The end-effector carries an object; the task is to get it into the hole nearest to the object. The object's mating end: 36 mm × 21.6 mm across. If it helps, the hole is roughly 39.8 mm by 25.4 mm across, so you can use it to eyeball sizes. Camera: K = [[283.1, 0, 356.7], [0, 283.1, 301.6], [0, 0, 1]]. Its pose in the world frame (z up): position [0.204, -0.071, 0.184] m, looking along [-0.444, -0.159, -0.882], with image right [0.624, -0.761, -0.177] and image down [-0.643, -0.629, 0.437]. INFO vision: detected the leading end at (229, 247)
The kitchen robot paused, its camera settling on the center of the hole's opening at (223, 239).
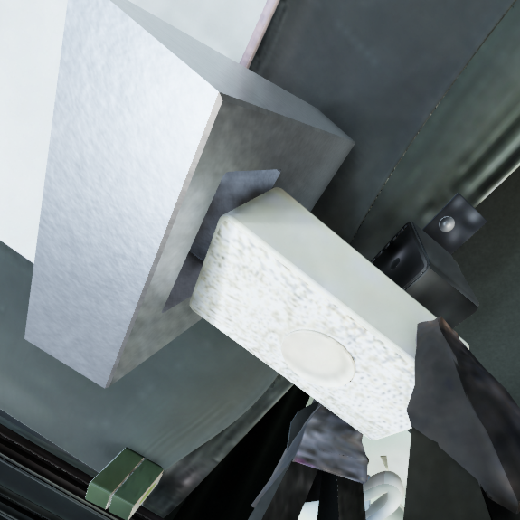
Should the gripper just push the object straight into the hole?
No. Roll the object 13° clockwise, as seen from its back end. Move the object 2.8 mm closer to the camera. Then guide it straight in.
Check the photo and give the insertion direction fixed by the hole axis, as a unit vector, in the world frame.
[-0.03, 1.00, 0.00]
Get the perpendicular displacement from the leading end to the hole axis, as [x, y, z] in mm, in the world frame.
[2.1, 0.1, 2.0]
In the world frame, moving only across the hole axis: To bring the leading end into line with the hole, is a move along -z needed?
no
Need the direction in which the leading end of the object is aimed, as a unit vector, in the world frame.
[-0.02, 1.00, 0.02]
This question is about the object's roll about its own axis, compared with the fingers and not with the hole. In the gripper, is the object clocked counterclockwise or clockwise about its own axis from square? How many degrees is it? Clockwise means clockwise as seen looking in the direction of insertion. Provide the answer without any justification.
1° counterclockwise
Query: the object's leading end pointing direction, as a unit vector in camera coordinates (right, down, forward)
[-0.77, -0.61, -0.17]
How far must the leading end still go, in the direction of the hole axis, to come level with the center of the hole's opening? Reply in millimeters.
1.4 mm
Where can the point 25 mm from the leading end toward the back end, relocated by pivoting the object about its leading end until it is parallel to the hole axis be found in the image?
(306, 305)
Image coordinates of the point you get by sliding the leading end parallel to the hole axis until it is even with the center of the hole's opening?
(224, 243)
